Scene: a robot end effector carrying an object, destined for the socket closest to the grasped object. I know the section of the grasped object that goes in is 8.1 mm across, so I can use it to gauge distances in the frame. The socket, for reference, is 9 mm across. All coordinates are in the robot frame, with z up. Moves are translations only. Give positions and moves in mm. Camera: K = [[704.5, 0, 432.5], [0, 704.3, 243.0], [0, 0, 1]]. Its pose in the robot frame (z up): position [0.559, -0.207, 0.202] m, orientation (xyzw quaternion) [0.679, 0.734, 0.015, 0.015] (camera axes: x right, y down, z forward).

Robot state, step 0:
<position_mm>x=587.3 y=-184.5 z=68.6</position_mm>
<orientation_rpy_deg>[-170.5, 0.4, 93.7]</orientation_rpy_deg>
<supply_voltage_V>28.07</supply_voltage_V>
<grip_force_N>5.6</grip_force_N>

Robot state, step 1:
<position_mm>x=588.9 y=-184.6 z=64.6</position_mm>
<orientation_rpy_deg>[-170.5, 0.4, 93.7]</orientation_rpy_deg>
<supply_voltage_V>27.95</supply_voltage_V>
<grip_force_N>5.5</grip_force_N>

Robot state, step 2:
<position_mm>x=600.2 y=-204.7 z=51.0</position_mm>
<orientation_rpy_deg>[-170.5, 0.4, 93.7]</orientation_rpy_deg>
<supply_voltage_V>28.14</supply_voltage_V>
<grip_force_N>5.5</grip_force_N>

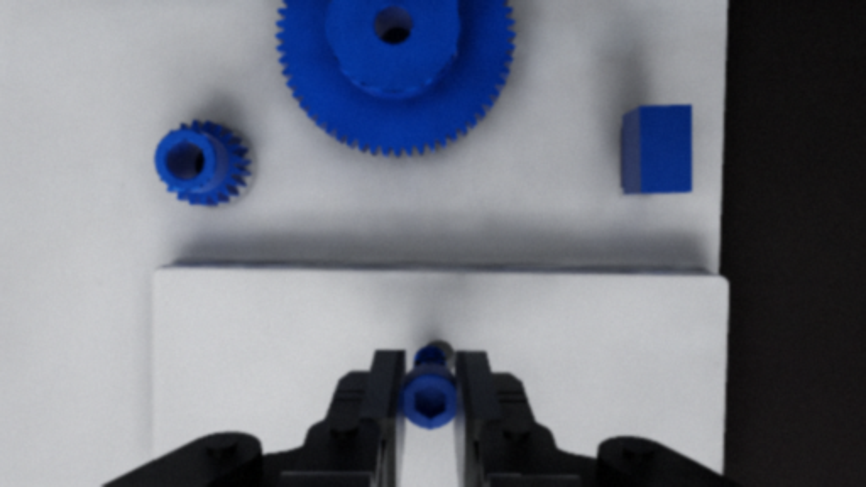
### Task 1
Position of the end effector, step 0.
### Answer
x=587.3 y=-184.5 z=68.6

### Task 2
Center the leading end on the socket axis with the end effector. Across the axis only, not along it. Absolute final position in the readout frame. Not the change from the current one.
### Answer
x=600.0 y=-202.3 z=51.0

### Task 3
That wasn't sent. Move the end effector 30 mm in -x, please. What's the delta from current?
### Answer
x=-30.0 y=0.0 z=0.0

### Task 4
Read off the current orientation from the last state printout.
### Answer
[-170.5, 0.4, 93.7]
